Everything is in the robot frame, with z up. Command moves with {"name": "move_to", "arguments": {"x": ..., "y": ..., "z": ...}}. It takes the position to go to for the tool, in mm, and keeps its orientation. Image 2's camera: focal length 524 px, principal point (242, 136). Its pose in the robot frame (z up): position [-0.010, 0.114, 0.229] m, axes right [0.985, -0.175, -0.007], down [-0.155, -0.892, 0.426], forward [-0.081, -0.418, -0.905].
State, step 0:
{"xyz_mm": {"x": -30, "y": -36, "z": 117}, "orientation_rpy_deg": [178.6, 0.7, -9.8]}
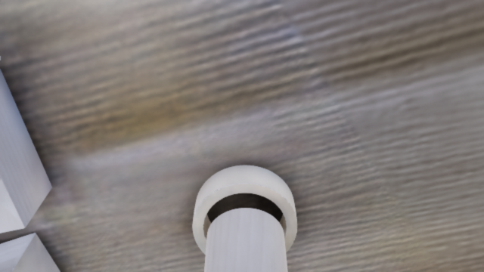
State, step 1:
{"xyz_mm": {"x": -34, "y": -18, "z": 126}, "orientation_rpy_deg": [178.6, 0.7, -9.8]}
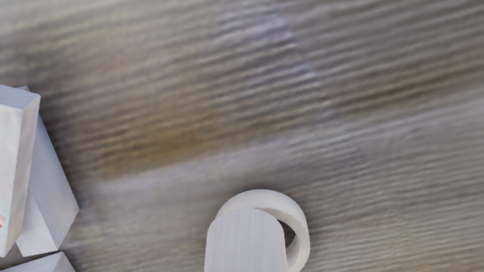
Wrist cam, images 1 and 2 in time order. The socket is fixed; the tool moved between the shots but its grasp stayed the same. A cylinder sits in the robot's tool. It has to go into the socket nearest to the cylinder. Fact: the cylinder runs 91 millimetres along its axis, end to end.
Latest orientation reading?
[178.6, 0.7, -9.8]

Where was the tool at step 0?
{"x": -30, "y": -36, "z": 117}
